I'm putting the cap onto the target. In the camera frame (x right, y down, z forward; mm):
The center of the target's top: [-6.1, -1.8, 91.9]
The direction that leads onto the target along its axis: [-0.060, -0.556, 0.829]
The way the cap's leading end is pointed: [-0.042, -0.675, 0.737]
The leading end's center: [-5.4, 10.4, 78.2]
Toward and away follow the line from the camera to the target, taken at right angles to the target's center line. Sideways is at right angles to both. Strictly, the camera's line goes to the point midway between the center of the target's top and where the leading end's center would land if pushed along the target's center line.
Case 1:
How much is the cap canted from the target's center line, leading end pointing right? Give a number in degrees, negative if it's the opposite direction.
1
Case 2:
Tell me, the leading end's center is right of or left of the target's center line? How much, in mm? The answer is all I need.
0.4 mm left
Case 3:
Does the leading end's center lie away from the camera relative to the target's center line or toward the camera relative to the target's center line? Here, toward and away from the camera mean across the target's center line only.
away
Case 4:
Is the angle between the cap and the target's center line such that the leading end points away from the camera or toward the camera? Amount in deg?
9 degrees toward
